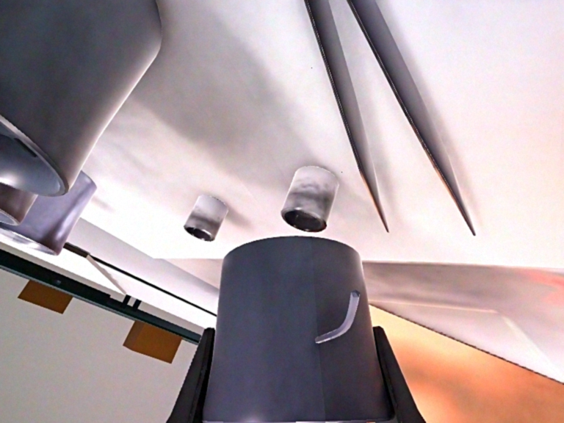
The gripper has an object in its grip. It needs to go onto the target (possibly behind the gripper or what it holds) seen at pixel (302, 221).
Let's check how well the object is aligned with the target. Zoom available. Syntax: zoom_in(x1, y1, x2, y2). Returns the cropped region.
zoom_in(180, 103, 500, 423)
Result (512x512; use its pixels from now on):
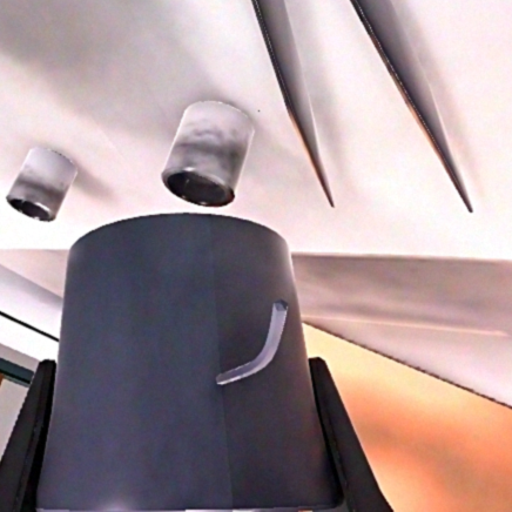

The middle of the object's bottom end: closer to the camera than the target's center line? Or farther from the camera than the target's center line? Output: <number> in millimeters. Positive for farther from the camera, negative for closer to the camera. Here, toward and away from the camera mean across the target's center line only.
11.2

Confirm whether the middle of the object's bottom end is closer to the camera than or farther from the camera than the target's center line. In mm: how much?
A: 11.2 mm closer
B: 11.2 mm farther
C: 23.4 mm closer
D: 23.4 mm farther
B

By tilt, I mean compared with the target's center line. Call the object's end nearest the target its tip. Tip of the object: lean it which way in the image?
Right

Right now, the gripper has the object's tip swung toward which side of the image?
Left

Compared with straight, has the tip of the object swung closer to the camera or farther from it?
farther
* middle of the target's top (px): x=196, y=189
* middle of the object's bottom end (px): x=178, y=260
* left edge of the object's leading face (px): x=67, y=257
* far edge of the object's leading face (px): x=169, y=293
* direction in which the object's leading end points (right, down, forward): [-0.02, -0.87, 0.50]
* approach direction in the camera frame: [0.32, -0.84, 0.44]
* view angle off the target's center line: 65°
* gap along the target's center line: 13.9 mm
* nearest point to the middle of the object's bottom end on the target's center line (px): x=178, y=243
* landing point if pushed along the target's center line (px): x=195, y=209
